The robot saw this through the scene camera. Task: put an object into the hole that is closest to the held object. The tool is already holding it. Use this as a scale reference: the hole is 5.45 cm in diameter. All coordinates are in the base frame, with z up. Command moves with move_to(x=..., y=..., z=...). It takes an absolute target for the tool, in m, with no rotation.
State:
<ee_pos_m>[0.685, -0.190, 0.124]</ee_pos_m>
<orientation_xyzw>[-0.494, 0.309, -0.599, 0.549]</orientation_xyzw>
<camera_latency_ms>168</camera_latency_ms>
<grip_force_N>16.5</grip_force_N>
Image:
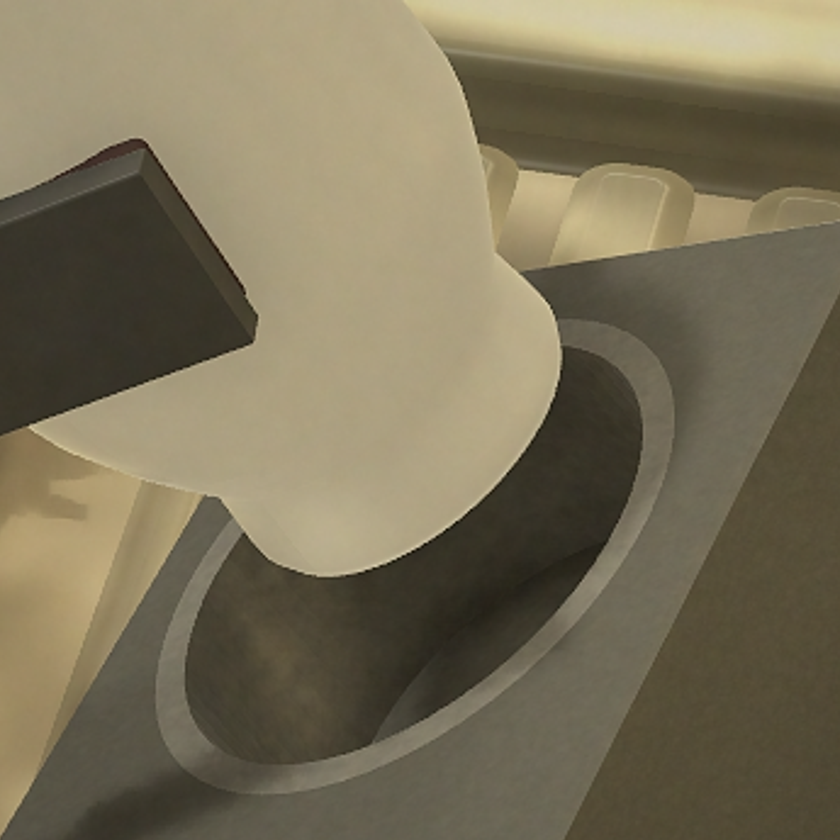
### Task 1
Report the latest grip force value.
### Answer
16.5 N
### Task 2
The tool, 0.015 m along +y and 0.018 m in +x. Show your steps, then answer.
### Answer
Now at [0.685, -0.190, 0.124]
Move by [0.018, 0.015, 0.000]
x: 0.685 + 0.018 = 0.703
y: -0.190 + 0.015 = -0.175
z: 0.124 + 0.000 = 0.124
Final answer: move_to(x=0.703, y=-0.175, z=0.124)
